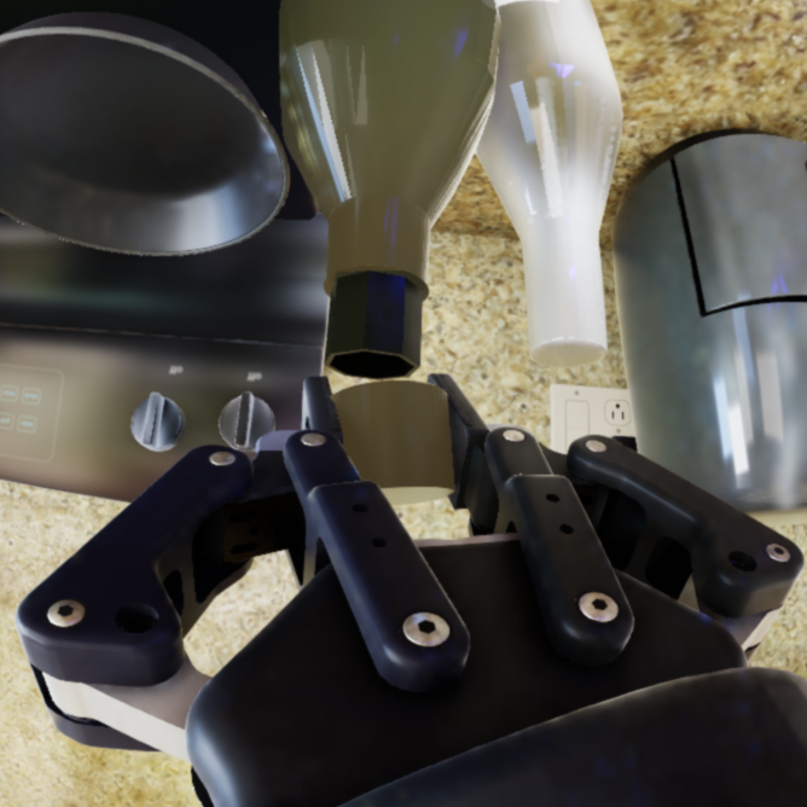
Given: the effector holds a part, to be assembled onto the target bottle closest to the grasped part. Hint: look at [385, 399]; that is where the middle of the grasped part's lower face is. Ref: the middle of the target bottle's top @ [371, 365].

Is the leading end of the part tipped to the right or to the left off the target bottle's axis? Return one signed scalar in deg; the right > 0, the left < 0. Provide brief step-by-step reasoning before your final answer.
Leading end at [385, 399]
20 mm back along its center line: [390, 476]
If it were straight, that would be at [380, 476]
The difference has a component of 10.4 px to the right
At about 3.97 px/mm, that's 10.4 / 3.97 = 2.6 mm
Its rear end leans asin(2.6 / 20) = 7° that way, so its leading end points to the left
=> -7

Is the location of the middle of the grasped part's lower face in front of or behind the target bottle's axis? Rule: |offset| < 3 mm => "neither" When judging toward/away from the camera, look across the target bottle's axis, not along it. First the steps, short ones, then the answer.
Leading end at [385, 399], target bottle at [371, 365]
Gap along the axis ≈ 10.7 mm
Pushed straight on, it lands at [388, 360]
Its miss has a component of 6.2 px toward the viewer
Scale that way ≈ 1.18 px/mm
Offset = 6.2 / 1.18 = 5.3 mm
=> In front

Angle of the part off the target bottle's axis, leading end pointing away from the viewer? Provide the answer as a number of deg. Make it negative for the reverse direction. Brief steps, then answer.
If it were straight, the part would be seen about 75° from end-on
It's seen about 73° from end-on
Its rear end leans 75 - 73 = 2° toward the viewer, so its leading end points away from the viewer
=> 2
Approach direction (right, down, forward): [0.12, -0.94, 0.31]
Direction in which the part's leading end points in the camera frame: [-0.01, -0.93, 0.37]
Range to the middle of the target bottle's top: 16.4 cm
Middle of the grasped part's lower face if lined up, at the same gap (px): [368, 403]
